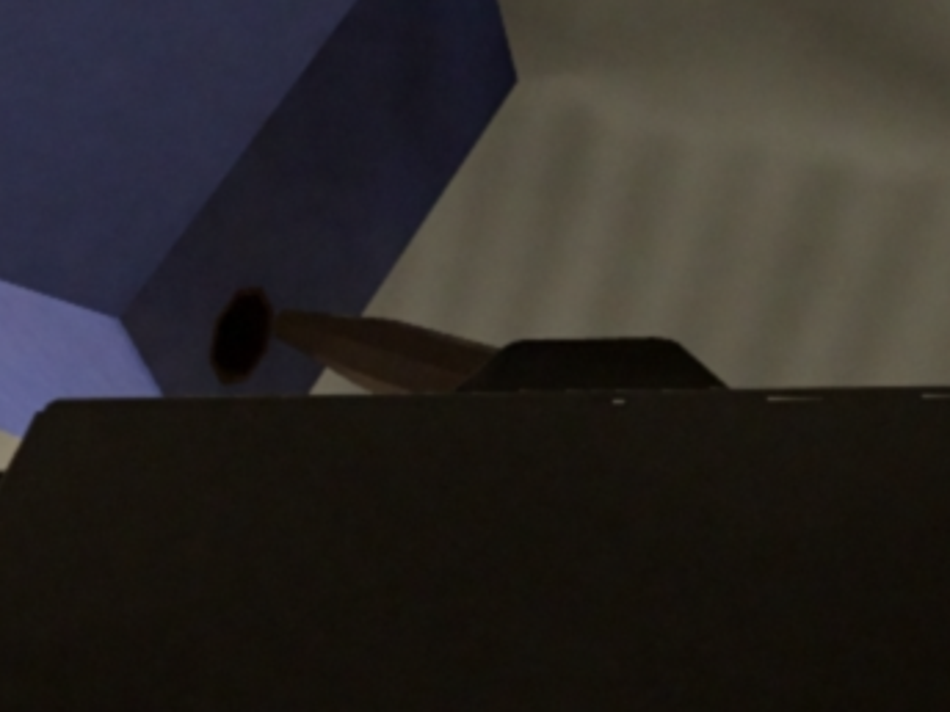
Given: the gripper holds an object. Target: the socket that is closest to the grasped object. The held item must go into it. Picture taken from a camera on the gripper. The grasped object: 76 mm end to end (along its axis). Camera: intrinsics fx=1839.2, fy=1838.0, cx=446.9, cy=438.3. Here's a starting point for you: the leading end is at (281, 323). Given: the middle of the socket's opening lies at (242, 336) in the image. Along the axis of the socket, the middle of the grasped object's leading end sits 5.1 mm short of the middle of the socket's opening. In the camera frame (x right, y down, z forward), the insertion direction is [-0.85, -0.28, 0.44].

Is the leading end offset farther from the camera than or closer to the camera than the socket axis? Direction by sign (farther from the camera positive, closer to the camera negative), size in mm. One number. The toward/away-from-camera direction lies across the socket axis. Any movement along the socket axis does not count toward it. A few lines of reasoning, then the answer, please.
Leading end at (281, 323), socket at (242, 336)
Gap along the axis ≈ 5.1 mm
Pushed straight in, it lands at (237, 309)
Its miss has a component of 12.0 px closer to the camera
Scale that way ≈ 5.76 px/mm
Offset = 12.0 / 5.76 = 2.1 mm
=> -2.1
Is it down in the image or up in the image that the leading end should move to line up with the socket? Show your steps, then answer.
Leading end at (281, 323), socket at (242, 336)
Gap along the axis ≈ 5.1 mm
Pushed straight in, it lands at (237, 309)
Its miss has a component of 24.1 px up in the image
Scale that way ≈ 10.42 px/mm
Offset = 24.1 / 10.42 = 2.3 mm
=> Down
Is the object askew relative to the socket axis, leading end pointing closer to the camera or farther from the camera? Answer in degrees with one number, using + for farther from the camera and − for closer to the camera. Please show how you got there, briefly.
Leading end at (281, 323)
10 mm back along its center line: (363, 349)
If it were straight, that would be at (369, 350)
The difference has a component of 6.0 px closer to the camera
At about 5.35 px/mm, that's 6.0 / 5.35 = 1.1 mm
Its tail end leans asin(1.1 / 10) = 6° that way, so its leading end points farther from the camera
=> +6
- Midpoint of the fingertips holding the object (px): (589, 421)
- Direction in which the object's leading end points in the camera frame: [-0.80, -0.27, 0.54]
